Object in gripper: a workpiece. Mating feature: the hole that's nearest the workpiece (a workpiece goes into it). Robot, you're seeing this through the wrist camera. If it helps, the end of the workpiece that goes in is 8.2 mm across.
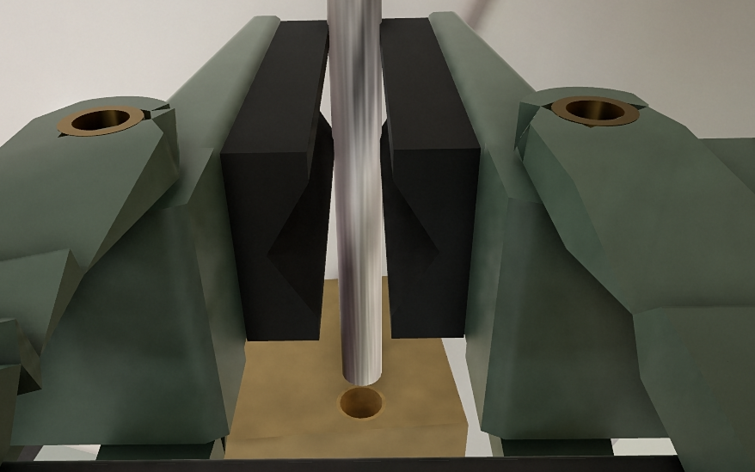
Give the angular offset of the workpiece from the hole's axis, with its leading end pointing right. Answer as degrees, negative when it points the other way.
0
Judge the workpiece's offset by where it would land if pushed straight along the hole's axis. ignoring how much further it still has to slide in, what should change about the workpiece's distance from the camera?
make it farther
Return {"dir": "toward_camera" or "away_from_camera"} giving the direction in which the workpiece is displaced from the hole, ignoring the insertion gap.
{"dir": "toward_camera"}
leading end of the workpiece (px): (362, 372)
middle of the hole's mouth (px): (361, 402)
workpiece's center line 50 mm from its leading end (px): (357, 150)
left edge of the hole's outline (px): (339, 402)
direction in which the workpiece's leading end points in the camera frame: [0.02, 0.86, 0.51]
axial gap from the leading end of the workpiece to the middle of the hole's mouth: 11.6 mm
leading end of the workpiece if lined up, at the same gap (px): (360, 362)
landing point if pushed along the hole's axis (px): (362, 413)
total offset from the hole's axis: 3.2 mm
